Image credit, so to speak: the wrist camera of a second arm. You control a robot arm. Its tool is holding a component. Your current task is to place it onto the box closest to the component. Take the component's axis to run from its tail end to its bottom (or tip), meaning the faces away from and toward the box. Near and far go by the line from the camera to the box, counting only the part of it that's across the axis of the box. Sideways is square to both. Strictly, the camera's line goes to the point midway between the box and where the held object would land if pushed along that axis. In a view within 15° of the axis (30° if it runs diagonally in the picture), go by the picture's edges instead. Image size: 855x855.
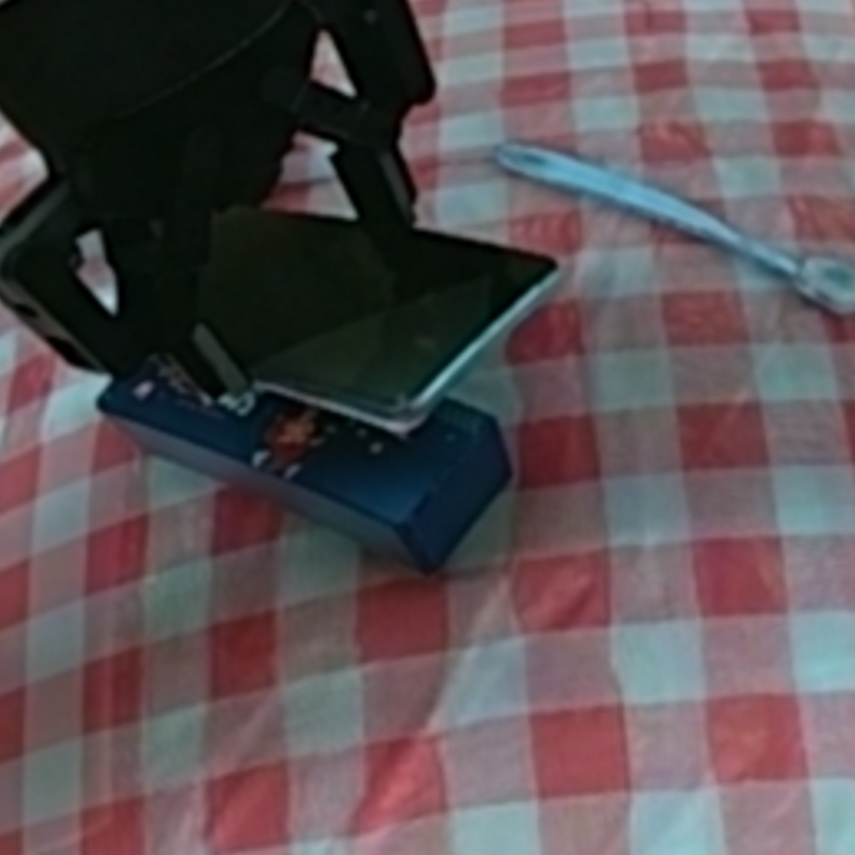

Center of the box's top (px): (270, 398)
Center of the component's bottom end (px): (309, 301)
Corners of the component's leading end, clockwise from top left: (240, 211), (572, 274), (410, 437), (106, 351)
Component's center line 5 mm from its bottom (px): (304, 292)
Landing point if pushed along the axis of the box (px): (332, 341)
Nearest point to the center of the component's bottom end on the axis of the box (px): (243, 360)
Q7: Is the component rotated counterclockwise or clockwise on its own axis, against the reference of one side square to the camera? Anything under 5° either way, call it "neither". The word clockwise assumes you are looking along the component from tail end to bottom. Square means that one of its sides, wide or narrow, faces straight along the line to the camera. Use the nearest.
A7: Counterclockwise
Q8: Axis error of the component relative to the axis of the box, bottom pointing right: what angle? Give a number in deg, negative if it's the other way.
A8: +3
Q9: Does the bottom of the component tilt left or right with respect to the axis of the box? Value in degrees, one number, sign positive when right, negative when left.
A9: +3
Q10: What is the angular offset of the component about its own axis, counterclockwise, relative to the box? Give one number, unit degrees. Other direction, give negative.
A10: -1
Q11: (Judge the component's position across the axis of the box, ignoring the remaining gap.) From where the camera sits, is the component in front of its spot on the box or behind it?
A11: behind
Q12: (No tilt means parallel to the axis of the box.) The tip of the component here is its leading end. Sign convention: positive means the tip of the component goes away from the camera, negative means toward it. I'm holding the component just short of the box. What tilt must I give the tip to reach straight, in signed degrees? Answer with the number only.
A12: 7
